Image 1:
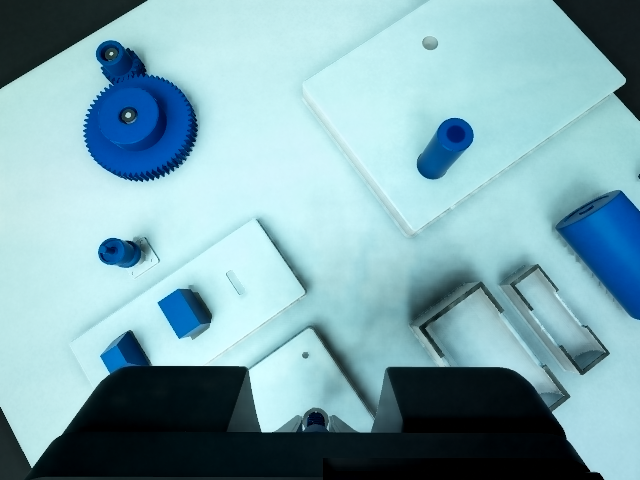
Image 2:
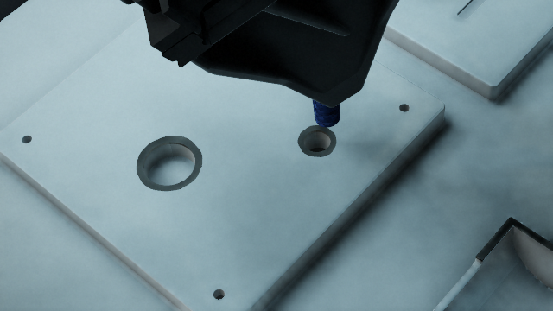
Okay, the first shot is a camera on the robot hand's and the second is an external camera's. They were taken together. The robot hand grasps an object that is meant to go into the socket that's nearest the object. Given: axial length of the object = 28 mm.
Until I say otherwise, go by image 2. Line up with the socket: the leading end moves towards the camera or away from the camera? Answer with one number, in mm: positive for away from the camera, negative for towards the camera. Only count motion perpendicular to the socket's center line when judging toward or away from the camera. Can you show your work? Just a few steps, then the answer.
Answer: Image 2: leading end at (327, 116), socket at (317, 141)
Image 1: leading end at (315, 421), socket at (315, 421)
Let g be the gap along the axis, d the offset away from image 2's camera, and s the offset to the right in image 2
s ≈ 3.8 mm
In image 2 it looks 7.5 mm out along the axis: 0.58 g + 0.81 d - 0.01 s = 7.5
In image 1 it looks 0.0 mm across the axis (right is positive): -0.99 d + 0.13 s = 0.0
Solving: g = 12.3 mm, d = 0.5 mm
Answer: -0.5

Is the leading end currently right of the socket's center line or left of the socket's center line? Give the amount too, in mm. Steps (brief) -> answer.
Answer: Leading end at (327, 116), socket at (317, 141)
Gap along the axis ≈ 12.3 mm
Pushed straight in, it lands at (328, 139)
Its miss has a component of 11.5 px right
Scale that way ≈ 3.04 px/mm
Offset = 11.5 / 3.04 = 3.8 mm
Answer: Right, 3.8 mm
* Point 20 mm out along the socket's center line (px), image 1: (314, 435)
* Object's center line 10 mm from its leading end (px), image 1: (315, 429)
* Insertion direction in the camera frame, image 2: [0.07, 0.57, 0.82]
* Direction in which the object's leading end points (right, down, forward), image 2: [0.11, 0.54, 0.83]
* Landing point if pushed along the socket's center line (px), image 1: (316, 413)

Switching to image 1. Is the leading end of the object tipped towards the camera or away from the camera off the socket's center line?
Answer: Towards

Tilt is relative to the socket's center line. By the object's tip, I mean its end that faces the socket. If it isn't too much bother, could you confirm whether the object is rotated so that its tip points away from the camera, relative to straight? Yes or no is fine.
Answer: No
